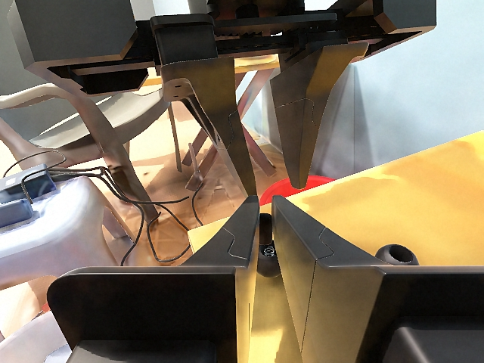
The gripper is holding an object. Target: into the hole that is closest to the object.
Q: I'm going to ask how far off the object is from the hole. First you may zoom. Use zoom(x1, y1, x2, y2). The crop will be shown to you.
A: zoom(210, 190, 310, 290)
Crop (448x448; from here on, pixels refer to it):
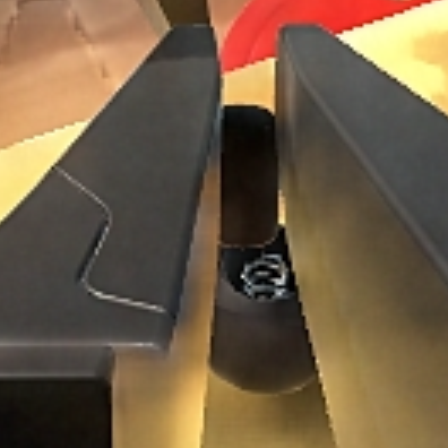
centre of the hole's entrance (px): (265, 261)
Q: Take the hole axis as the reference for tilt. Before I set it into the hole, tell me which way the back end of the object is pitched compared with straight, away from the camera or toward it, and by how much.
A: Away from the camera by 23°
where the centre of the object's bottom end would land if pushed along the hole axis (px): (242, 261)
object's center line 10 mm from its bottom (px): (243, 141)
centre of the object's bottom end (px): (241, 232)
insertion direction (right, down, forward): [0.06, 0.82, 0.57]
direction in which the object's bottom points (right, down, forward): [0.01, 0.98, 0.21]
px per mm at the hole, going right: 9.5
